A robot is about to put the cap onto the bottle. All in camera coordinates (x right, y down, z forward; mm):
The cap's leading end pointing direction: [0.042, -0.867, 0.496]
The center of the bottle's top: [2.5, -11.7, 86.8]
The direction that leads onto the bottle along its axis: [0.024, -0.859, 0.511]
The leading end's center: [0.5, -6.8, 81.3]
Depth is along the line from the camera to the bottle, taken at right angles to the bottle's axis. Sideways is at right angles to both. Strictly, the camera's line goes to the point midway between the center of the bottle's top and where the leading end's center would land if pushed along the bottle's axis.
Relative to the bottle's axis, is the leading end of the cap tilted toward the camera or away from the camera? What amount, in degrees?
toward, 1°

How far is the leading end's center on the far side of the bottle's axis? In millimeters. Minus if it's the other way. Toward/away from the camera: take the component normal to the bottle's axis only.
-2.2

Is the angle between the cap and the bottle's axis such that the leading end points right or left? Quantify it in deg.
right, 1°

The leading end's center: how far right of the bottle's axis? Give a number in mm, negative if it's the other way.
-1.8
